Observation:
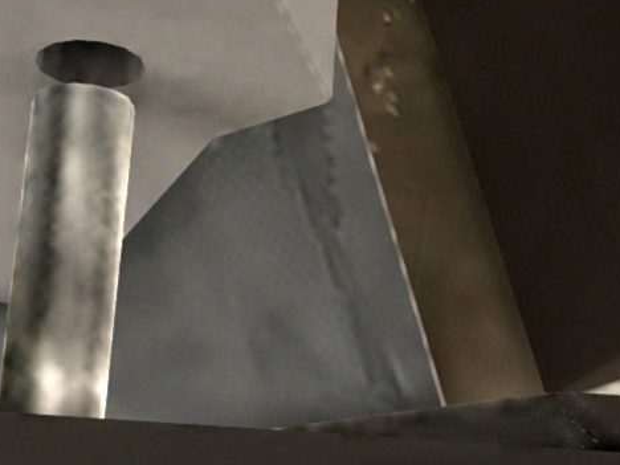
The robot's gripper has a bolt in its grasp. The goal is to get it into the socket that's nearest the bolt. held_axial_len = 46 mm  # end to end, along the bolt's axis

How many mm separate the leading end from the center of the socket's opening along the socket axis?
2.5 mm
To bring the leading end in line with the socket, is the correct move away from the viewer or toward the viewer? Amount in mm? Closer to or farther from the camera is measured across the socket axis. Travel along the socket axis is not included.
toward, 0.8 mm
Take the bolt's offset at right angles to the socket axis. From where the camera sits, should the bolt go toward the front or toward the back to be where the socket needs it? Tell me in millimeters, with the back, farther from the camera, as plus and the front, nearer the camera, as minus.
-0.8 mm
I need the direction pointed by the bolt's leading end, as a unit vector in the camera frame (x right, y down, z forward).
[0.11, -0.96, 0.25]
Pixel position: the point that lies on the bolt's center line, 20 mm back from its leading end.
[57, 351]
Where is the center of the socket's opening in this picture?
[90, 64]
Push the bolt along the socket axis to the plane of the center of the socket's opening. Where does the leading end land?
[87, 68]
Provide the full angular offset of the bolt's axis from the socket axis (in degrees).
3°
